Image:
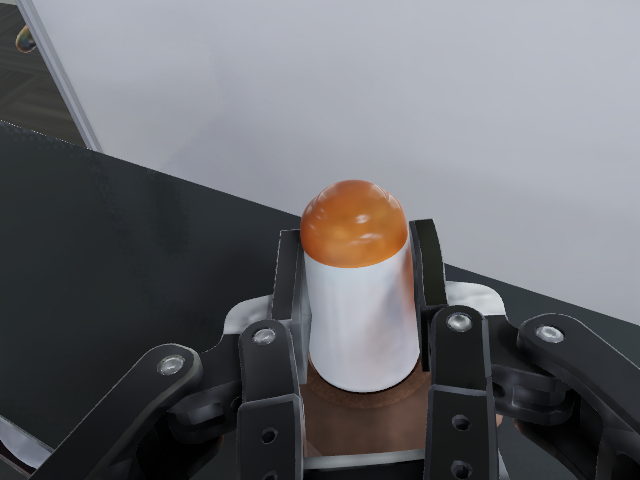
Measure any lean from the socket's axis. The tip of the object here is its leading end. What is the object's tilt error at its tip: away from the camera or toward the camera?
The tip is off by 10° toward the camera.
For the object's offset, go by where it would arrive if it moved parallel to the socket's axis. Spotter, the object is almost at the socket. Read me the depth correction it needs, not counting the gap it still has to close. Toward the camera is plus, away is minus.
-7.4 mm
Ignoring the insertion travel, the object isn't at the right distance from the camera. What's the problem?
It's too close to the camera.
